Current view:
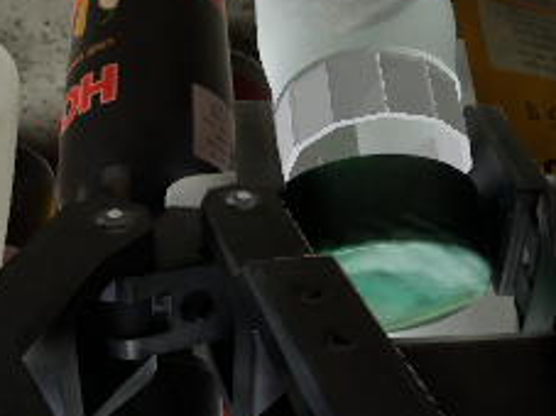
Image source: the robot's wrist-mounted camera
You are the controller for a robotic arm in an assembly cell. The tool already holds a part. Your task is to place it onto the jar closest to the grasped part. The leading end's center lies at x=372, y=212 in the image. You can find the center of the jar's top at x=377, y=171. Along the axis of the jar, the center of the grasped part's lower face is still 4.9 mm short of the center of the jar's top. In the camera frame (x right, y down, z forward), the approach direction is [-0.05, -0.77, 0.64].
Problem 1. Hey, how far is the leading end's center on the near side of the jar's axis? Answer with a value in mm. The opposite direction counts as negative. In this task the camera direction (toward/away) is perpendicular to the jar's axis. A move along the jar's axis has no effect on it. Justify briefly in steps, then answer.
Leading end at x=372, y=212, jar at x=377, y=171
Gap along the axis ≈ 4.9 mm
Pushed straight on, it lands at x=369, y=190
Its miss has a component of 18.2 px to the far side
Scale that way ≈ 2.83 px/mm
Offset = 18.2 / 2.83 = 6.4 mm
So: -6.4
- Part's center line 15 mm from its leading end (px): x=379, y=284
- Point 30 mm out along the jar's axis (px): x=399, y=318
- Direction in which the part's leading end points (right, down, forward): [-0.03, -0.78, 0.62]
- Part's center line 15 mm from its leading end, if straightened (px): x=381, y=283
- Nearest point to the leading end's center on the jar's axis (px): x=380, y=193
